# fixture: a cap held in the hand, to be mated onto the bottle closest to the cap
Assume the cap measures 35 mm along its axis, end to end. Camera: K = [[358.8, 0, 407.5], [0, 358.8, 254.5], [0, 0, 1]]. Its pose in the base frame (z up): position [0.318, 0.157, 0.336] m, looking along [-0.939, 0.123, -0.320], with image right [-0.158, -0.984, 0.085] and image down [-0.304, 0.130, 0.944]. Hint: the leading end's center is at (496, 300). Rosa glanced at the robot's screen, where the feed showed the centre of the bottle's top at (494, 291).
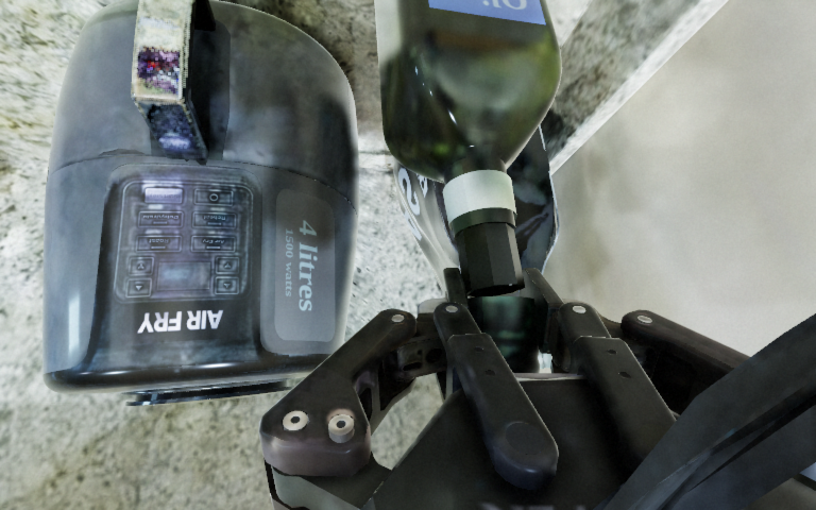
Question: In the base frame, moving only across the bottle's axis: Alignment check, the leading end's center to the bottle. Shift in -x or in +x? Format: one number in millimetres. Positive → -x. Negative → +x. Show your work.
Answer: Move right ≈ -0.3 mm, along [0.10, -1.00, 0.00]
Move away from the camera ≈ 0.4 mm, along [-1.00, -0.10, 0.00]
x: -0.3 × 0.1 + 0.4 × -1.0 = -0.4 mm
So: 0.4
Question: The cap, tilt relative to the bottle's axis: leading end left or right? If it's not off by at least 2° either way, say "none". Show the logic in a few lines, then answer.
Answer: Leading end at (496, 300)
10 mm back along its center line: (497, 324)
If it were straight, that would be at (500, 324)
The difference has a component of 2.8 px left
At about 2.48 px/mm, that's 2.8 / 2.48 = 1.1 mm
Its tail end leans asin(1.1 / 10) = 6° that way, so its leading end points right
So: right
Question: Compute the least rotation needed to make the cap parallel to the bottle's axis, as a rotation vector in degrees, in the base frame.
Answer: [6, 4, 0]
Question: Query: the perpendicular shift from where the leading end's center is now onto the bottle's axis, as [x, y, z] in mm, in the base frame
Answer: [-0.5, 0.3, 0.0]
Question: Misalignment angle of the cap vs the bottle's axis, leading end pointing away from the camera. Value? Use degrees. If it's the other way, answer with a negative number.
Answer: -3
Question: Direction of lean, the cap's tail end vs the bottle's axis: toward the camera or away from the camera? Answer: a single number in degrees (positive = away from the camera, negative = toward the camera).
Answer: 3
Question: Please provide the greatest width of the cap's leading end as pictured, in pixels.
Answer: 75
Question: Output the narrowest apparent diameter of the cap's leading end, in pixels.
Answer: 8
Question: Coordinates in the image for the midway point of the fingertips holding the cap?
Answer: (488, 287)
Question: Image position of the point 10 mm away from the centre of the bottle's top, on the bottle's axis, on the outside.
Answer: (497, 315)
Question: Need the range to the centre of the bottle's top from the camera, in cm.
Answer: 15.8 cm
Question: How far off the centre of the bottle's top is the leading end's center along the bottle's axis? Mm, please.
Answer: 4.0 mm
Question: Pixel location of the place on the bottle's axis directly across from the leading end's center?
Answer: (495, 300)
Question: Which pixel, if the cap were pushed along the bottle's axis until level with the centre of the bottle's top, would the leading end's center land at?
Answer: (494, 291)
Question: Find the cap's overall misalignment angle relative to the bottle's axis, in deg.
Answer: 7
